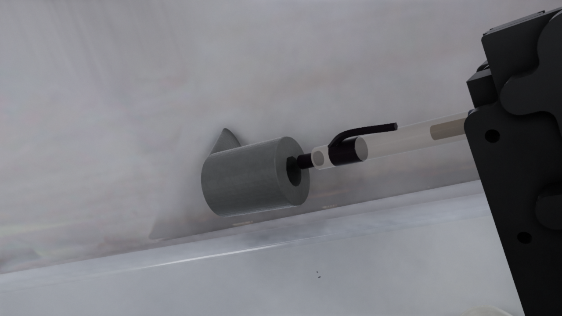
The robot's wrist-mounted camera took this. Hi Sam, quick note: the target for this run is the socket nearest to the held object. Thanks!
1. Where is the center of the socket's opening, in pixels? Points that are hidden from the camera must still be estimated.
(293, 170)
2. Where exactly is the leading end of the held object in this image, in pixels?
(301, 162)
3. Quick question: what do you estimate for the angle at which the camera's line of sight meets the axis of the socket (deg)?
62.5
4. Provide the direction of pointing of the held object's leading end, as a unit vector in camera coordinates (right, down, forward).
[-0.75, 0.18, 0.64]
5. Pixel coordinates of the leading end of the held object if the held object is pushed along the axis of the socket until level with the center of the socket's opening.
(295, 163)
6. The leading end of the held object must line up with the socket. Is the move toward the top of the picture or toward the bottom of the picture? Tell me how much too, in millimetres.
3 mm down
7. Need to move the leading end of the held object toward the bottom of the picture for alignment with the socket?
Yes
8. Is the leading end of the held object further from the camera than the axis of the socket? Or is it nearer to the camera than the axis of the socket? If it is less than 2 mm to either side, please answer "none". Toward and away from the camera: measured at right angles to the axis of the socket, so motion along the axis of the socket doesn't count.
Further
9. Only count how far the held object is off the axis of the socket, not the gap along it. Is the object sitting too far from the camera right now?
Yes
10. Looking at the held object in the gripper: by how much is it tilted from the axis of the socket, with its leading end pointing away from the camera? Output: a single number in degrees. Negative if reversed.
10.9
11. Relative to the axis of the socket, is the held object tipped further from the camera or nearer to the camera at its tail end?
Nearer
